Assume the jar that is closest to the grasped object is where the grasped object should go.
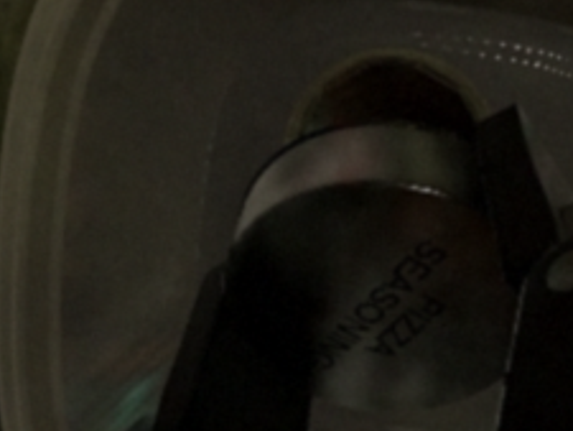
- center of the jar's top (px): [392, 167]
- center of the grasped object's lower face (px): [387, 246]
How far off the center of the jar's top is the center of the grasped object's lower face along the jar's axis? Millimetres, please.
Unclear from nearly end-on: roughly 6 to 20 mm. A side view would help.
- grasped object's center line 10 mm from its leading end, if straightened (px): [387, 262]
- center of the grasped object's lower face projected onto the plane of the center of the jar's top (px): [386, 224]
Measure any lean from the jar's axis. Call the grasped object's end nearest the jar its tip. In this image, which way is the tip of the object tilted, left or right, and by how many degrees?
Right, 2.8 degrees
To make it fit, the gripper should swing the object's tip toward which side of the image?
Left
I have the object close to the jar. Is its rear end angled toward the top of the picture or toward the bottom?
Bottom
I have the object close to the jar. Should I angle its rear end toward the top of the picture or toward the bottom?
Top
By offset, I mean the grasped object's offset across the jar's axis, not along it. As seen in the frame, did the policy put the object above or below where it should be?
Below
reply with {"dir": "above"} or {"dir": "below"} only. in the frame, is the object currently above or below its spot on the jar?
{"dir": "below"}
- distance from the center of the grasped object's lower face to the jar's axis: 9.9 mm
